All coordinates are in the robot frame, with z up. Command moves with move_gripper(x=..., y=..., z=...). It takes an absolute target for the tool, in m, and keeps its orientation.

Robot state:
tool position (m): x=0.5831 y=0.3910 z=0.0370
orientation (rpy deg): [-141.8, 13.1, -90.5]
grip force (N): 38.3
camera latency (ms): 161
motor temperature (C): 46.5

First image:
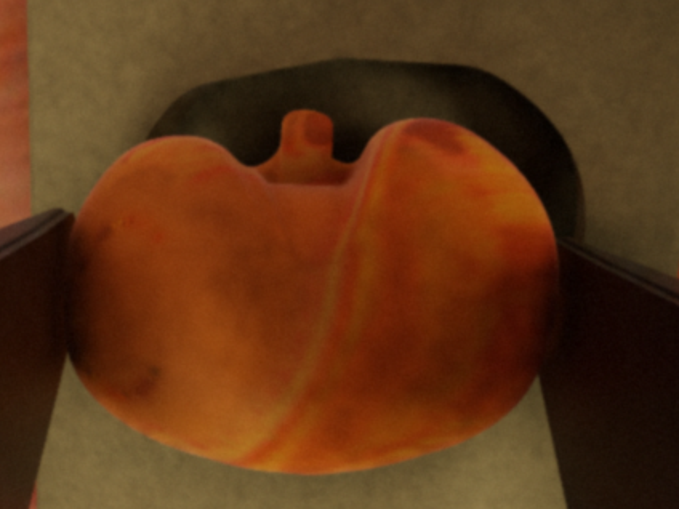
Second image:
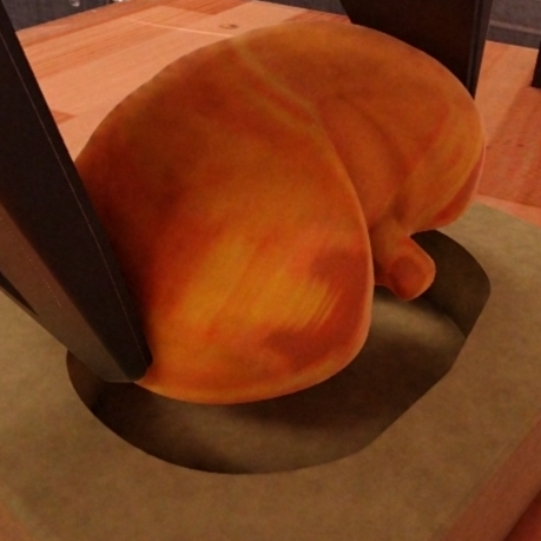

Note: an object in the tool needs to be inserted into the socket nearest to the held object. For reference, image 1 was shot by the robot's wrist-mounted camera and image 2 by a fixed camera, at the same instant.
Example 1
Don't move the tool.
move_gripper(x=0.5831, y=0.3910, z=0.0370)
